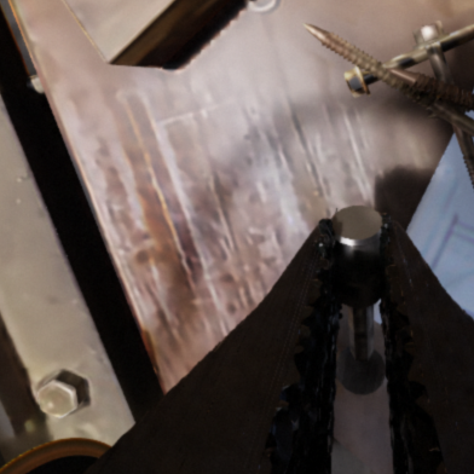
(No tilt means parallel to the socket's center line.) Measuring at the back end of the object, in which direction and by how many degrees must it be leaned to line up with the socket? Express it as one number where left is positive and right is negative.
-7°
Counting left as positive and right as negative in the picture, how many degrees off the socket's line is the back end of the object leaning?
7°
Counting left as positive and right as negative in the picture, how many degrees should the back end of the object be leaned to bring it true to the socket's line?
-7°
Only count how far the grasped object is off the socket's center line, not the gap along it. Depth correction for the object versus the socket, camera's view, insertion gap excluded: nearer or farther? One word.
nearer
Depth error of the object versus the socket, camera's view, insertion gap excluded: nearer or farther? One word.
farther
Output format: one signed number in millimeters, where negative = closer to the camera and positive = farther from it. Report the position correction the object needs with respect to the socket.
-3.3
